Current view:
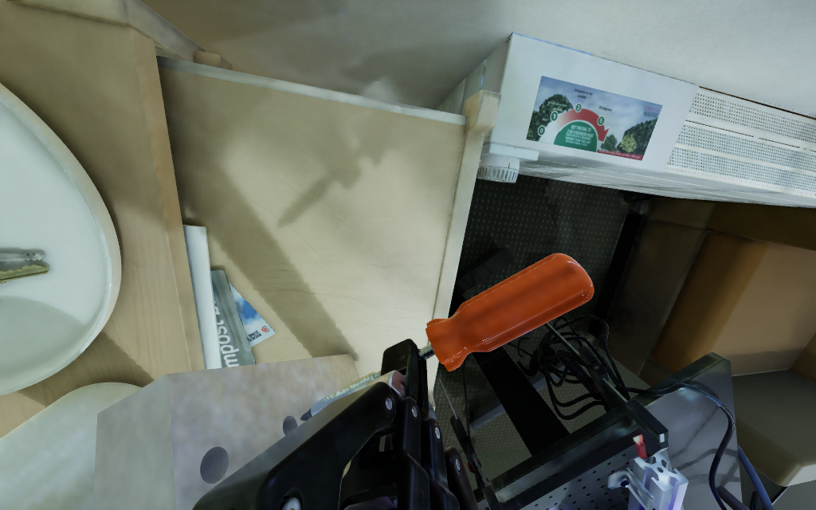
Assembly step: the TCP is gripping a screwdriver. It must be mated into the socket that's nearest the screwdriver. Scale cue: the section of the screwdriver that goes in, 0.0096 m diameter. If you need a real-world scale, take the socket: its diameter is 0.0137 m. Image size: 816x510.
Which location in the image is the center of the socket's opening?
[290, 427]

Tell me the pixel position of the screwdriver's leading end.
[300, 419]

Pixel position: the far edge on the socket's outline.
[297, 423]

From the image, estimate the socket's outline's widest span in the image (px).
24 px

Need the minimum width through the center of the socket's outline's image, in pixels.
15 px

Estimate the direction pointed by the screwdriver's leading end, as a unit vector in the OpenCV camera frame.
[-0.84, 0.52, 0.16]

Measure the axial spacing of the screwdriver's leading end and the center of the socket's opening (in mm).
8.5 mm

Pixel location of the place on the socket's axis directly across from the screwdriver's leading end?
[301, 420]

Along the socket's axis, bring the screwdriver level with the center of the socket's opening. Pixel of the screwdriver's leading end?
[289, 425]

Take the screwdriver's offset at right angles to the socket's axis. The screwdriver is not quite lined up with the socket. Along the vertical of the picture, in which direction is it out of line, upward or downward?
Upward

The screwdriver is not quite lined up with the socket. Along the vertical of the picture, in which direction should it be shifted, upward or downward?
Downward

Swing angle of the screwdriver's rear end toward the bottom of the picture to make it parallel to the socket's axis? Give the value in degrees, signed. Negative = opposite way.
-1

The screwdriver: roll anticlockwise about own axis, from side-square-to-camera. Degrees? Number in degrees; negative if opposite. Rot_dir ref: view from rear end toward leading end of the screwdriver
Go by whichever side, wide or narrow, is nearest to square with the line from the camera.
7

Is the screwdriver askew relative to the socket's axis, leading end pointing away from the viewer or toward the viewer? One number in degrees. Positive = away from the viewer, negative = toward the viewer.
8

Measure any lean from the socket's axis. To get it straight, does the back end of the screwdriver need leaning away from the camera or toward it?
Away from the camera
